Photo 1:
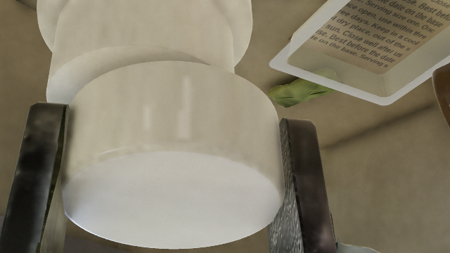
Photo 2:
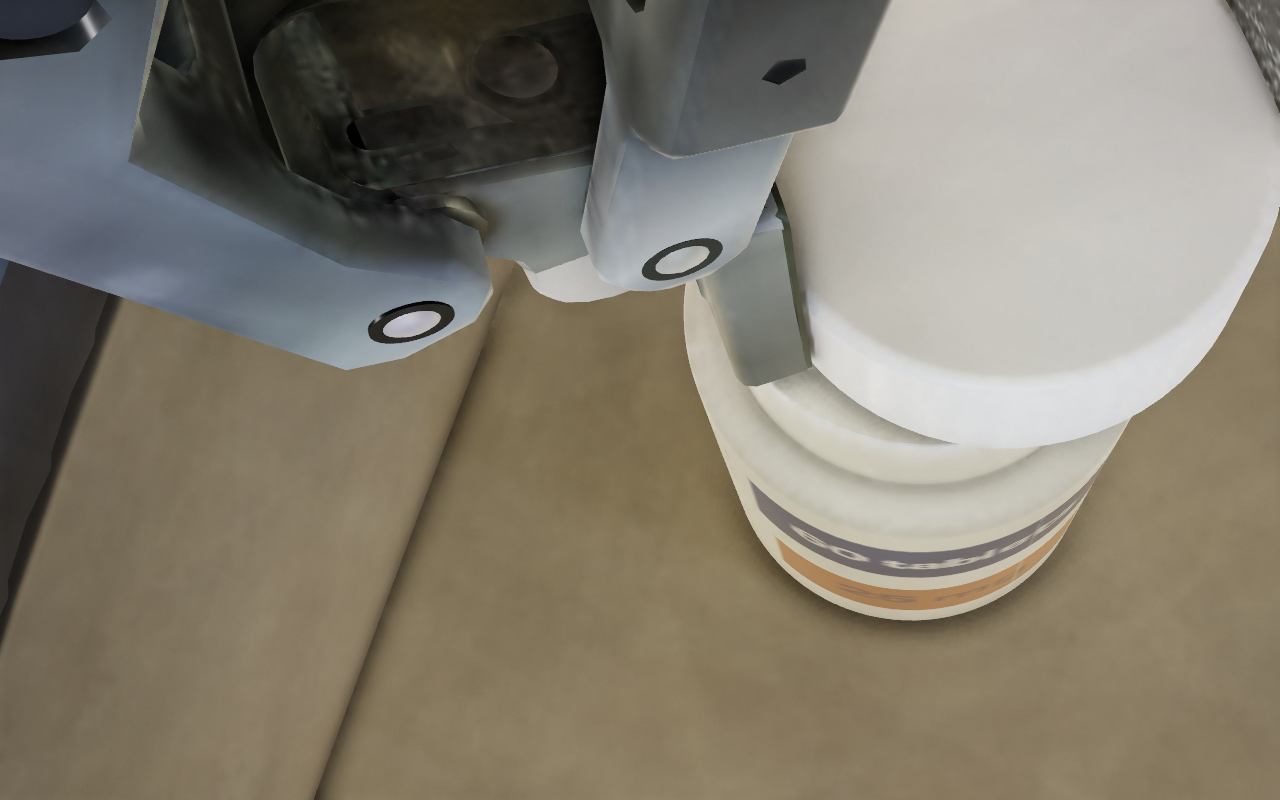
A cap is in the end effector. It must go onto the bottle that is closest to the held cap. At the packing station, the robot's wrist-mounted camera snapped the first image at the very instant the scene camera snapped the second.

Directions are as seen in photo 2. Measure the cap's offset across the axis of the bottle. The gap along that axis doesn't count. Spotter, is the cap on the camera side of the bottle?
No
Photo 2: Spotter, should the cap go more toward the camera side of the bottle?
Yes
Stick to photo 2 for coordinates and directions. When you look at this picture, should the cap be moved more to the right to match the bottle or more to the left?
left
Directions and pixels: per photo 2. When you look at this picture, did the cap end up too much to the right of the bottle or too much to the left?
right
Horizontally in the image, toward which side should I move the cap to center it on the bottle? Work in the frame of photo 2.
The left.
